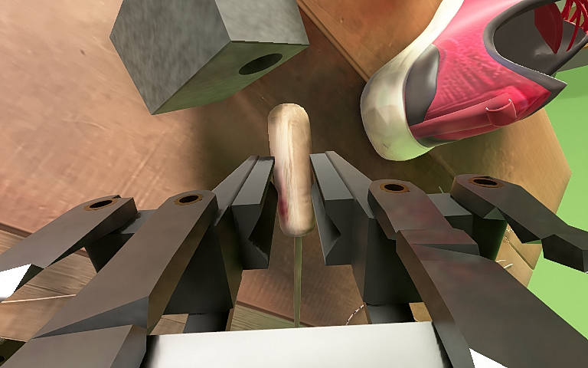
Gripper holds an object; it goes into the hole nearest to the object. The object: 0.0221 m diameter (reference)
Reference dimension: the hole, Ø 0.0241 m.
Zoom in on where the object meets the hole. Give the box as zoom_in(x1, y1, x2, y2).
zoom_in(200, 0, 470, 270)
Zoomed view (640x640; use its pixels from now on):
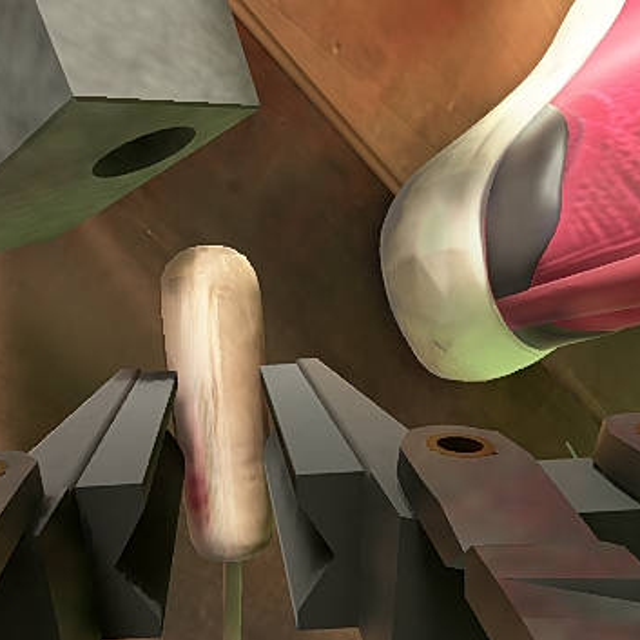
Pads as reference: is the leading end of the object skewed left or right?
Left
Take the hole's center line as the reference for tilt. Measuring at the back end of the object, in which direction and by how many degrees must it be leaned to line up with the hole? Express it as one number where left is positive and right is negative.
-15°
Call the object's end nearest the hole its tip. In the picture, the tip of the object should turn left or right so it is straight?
left
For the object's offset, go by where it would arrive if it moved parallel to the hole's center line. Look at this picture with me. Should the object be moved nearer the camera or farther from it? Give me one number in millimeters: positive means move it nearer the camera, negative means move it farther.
-9.5 mm
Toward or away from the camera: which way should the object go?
Away from the camera
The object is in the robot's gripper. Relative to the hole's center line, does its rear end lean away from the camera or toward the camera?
Toward
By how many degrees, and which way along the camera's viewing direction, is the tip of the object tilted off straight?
4° away from the camera
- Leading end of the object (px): (204, 248)
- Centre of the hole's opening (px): (144, 153)
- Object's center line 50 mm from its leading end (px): (226, 475)
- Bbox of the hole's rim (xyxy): [91, 126, 195, 177]
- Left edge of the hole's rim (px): (92, 175)
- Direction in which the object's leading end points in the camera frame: [-0.09, -0.97, -0.21]
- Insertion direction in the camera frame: [-0.35, -0.90, -0.27]
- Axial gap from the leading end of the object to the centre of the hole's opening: 23.2 mm
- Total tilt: 16°
